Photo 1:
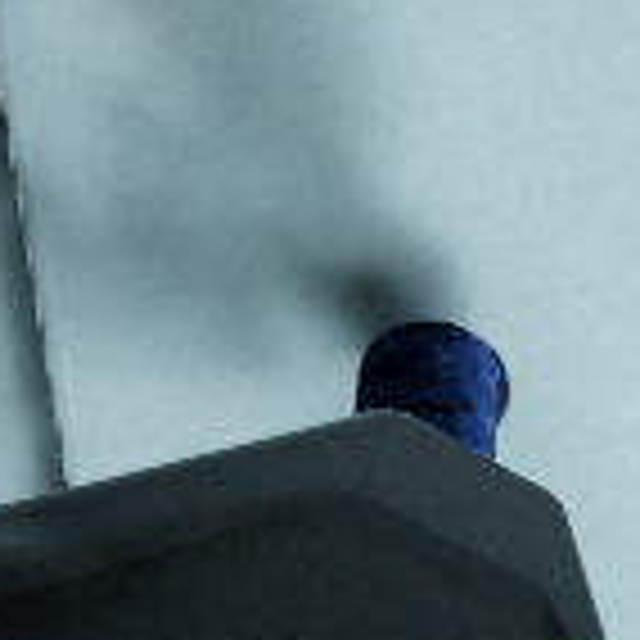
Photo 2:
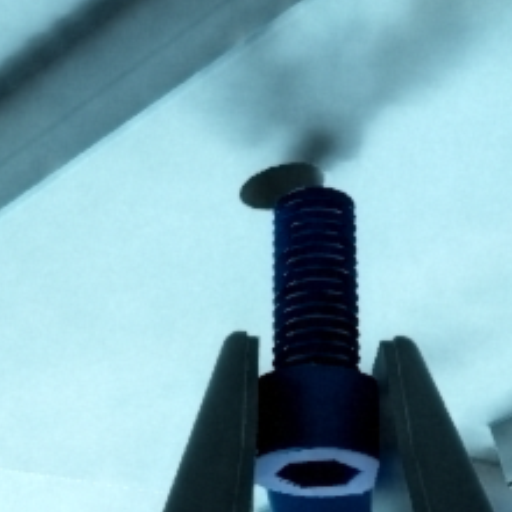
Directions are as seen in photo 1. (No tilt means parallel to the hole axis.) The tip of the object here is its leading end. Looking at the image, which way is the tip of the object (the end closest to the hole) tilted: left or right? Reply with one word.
right
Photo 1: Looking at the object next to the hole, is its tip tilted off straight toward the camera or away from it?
Its tip is tilted off toward the camera.
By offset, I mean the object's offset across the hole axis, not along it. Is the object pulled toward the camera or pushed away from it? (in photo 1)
pulled
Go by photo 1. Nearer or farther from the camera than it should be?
nearer
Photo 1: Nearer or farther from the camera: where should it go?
farther
